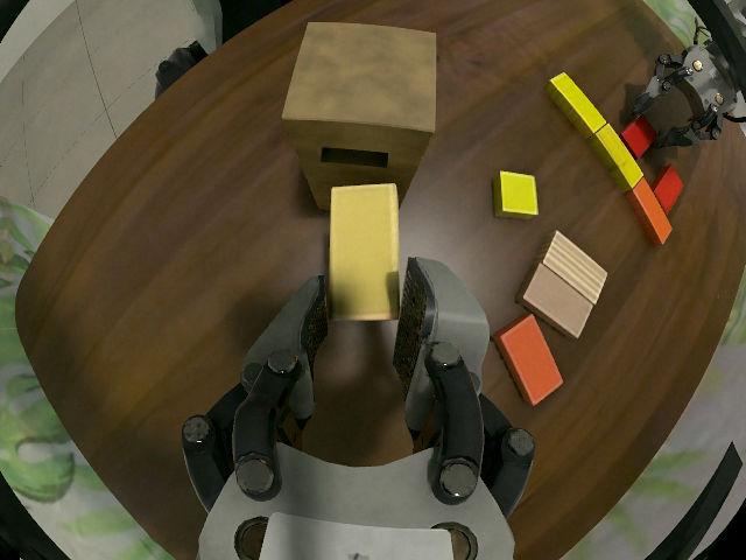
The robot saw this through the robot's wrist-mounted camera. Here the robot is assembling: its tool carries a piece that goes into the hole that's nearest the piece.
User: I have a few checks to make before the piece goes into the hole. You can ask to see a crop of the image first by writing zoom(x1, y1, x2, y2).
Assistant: zoom(240, 60, 550, 370)
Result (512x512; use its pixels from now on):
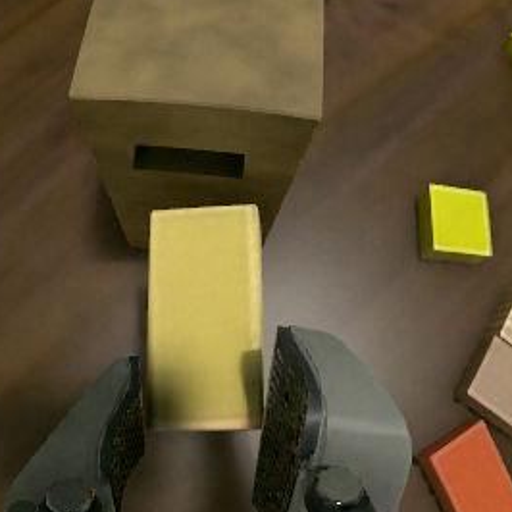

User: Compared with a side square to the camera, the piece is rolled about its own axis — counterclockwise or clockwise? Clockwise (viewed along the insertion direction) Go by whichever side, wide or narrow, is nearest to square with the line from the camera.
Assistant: Counterclockwise

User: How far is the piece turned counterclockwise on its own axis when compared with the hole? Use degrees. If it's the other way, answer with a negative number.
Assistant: 10

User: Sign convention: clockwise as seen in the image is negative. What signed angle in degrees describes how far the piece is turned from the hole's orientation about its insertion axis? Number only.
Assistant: 10

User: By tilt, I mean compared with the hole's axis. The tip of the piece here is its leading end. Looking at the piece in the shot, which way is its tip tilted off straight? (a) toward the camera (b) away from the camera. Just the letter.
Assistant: b

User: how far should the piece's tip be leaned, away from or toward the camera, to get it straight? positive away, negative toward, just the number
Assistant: -4°

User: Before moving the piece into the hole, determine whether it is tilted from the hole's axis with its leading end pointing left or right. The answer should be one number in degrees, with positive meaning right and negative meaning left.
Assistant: -5

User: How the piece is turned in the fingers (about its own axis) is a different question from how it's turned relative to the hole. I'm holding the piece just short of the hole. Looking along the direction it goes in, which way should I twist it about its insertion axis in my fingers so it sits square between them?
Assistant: Clockwise

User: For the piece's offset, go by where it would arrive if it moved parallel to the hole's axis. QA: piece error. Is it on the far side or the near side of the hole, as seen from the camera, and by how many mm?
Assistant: Far side, 16 mm

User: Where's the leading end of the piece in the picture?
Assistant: [206, 216]

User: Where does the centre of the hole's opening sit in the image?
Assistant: [187, 161]

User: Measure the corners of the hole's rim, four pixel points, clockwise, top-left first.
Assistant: [125, 144], [248, 154], [242, 178], [132, 169]

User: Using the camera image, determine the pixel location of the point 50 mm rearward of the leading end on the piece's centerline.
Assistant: [207, 393]

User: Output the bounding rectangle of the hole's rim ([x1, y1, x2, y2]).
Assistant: [125, 144, 248, 178]

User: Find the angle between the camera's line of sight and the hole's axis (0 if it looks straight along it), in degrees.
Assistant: 65°

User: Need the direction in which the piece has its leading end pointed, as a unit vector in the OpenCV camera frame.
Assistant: [-0.01, -0.99, 0.13]

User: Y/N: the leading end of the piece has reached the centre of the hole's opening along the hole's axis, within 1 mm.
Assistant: No

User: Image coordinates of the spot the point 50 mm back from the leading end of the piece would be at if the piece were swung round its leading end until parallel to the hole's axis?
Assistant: [188, 393]

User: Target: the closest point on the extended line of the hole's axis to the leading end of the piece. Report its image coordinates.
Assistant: [183, 192]

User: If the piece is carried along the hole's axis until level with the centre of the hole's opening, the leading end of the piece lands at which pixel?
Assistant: [210, 188]
